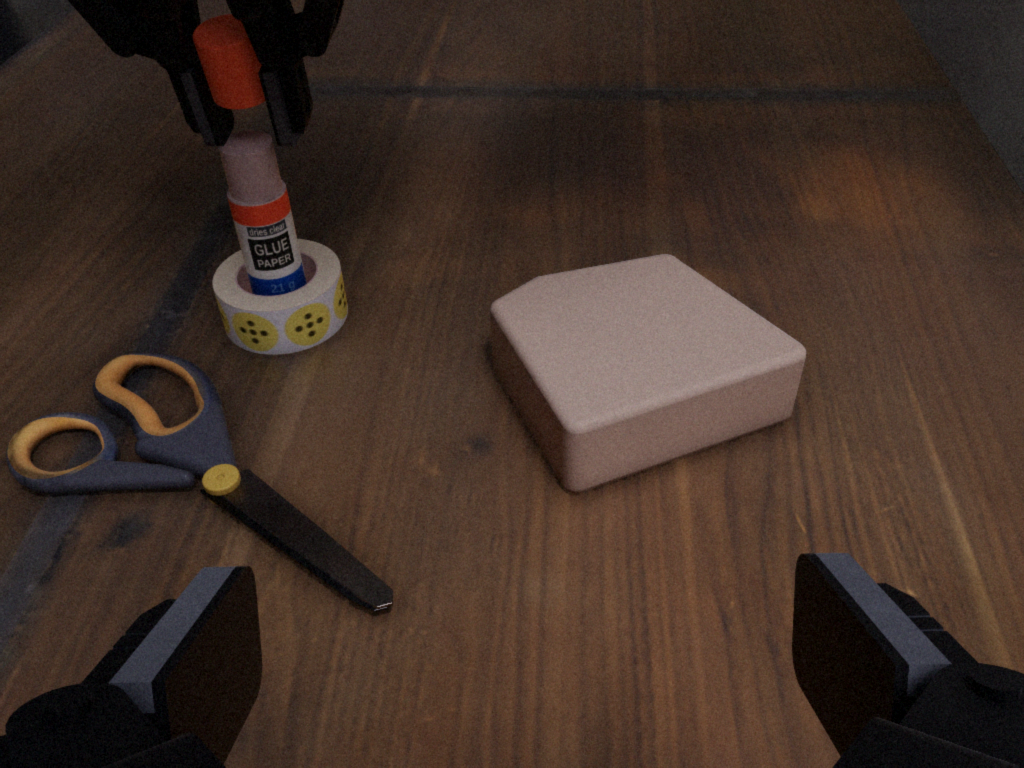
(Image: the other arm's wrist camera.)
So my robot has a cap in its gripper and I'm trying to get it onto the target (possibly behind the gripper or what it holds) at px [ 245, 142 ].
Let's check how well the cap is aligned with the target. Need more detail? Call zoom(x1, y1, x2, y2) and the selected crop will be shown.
zoom(130, 0, 370, 240)
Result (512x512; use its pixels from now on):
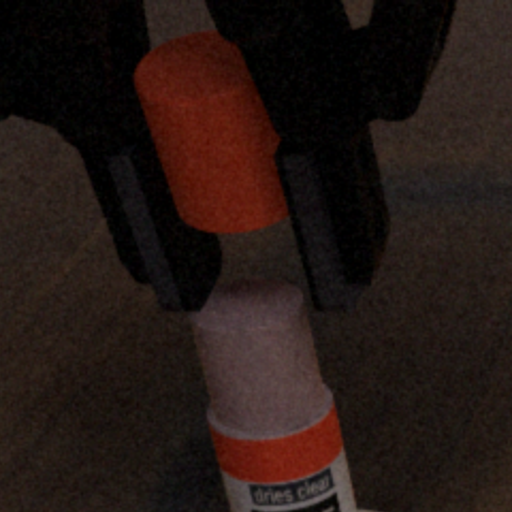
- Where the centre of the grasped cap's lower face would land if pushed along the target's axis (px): (267, 299)
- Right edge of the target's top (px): (303, 294)
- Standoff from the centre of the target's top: 23.0 mm
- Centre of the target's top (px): (245, 303)
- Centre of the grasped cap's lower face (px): (243, 195)
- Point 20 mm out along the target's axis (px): (224, 212)
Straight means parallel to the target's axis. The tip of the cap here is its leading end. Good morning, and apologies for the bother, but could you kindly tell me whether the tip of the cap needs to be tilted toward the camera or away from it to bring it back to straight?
Toward
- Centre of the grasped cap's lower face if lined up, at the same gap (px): (220, 198)
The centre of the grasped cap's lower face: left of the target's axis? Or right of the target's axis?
Right
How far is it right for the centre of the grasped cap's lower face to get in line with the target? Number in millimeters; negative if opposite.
-4.6
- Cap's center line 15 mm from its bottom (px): (222, 127)
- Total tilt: 9 degrees
